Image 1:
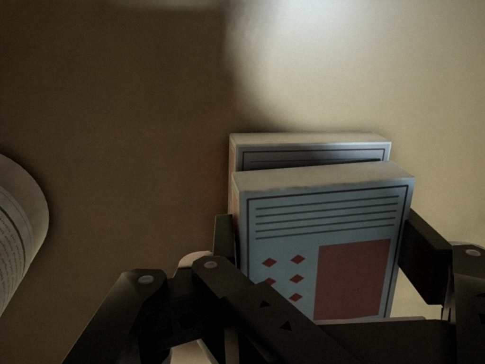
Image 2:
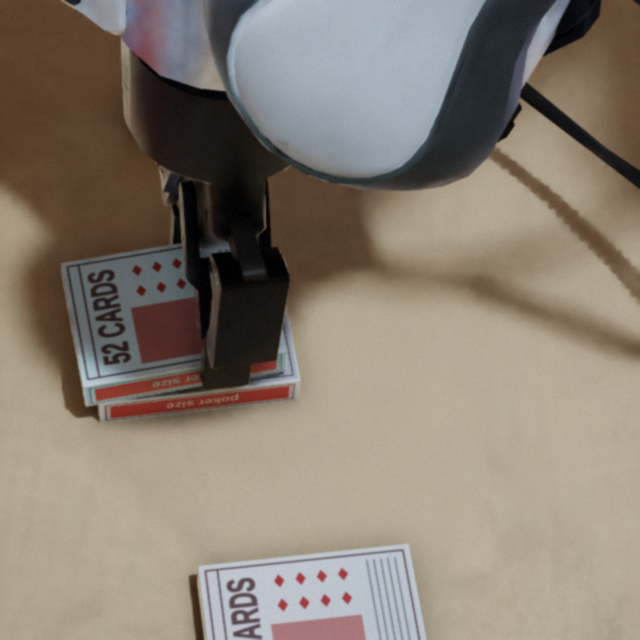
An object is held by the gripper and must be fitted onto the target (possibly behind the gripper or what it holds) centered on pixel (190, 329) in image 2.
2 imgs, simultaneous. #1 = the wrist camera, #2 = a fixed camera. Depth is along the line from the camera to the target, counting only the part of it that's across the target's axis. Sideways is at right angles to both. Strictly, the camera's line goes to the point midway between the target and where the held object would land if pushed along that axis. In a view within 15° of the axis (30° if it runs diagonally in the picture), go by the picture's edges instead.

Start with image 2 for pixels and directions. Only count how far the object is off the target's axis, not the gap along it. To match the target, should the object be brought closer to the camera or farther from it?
Farther
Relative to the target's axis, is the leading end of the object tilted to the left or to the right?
right
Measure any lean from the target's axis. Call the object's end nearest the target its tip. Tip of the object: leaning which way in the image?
Right
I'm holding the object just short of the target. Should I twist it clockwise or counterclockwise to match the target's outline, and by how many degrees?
Clockwise, 3 degrees.
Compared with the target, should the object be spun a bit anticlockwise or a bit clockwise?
clockwise
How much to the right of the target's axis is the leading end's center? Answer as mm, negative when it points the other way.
-7.4
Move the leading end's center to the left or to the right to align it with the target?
right
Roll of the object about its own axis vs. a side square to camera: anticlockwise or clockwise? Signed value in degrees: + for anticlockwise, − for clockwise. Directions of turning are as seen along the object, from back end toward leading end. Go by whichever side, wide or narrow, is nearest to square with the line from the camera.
7
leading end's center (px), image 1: (307, 261)
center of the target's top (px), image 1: (307, 242)
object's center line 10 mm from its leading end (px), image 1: (314, 275)
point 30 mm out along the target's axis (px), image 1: (333, 283)
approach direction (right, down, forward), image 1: [-0.17, -0.36, 0.92]
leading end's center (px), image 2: (173, 327)
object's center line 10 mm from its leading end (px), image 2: (173, 315)
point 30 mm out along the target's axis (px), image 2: (191, 293)
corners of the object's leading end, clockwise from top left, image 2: (63, 284), (257, 251), (287, 371), (85, 407)
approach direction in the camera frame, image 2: [-0.07, 0.53, 0.85]
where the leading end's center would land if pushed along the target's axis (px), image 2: (173, 331)
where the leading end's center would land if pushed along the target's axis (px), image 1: (305, 257)
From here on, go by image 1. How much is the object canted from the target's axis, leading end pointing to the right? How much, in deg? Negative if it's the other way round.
1
